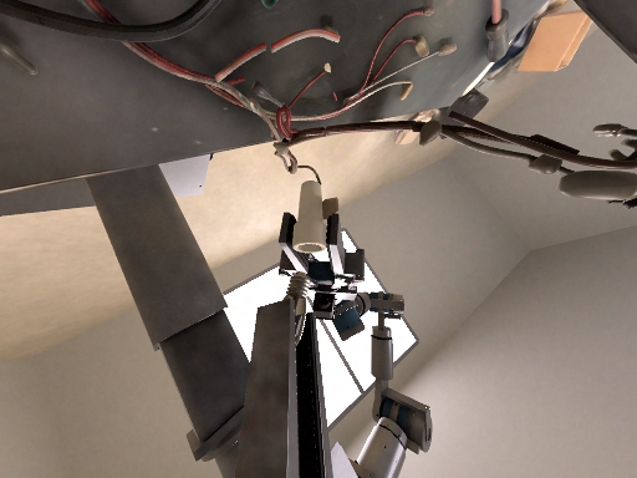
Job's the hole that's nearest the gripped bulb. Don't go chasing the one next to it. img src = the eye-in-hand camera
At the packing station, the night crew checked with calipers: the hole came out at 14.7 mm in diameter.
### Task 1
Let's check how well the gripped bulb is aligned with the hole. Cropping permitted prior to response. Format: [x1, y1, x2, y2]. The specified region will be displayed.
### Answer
[280, 210, 410, 340]
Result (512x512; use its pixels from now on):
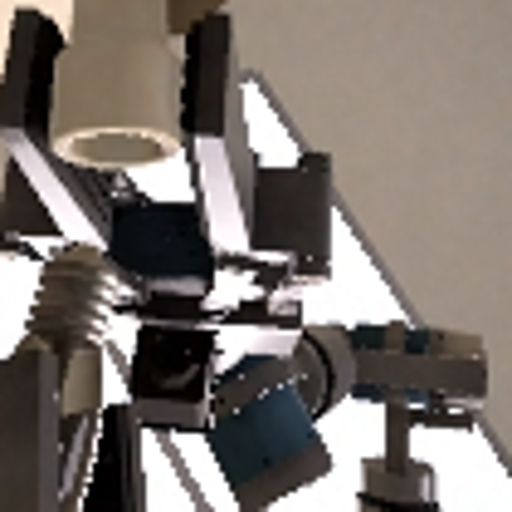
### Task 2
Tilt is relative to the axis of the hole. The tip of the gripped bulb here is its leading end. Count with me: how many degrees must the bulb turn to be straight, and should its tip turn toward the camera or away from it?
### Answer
7 degrees, toward the camera.
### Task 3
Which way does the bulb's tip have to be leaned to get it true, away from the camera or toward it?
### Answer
Toward
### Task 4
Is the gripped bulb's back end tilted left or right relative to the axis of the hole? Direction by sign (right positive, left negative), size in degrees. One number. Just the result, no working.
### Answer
-12
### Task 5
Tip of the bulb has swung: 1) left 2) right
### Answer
2
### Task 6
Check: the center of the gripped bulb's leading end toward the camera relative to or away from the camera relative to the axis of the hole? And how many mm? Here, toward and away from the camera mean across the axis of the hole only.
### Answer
Hard to tell from this view: somewhere between 1 mm away and 12 mm away. I'd look again from closer, or from another side.
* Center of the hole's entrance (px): [116, 150]
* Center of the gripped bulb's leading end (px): [89, 246]
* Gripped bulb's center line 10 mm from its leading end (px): [73, 304]
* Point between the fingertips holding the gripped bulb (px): [32, 417]
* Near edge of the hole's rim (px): [117, 133]
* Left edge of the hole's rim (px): [68, 148]
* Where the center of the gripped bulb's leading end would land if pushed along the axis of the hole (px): [92, 169]
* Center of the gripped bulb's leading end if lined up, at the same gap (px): [113, 233]
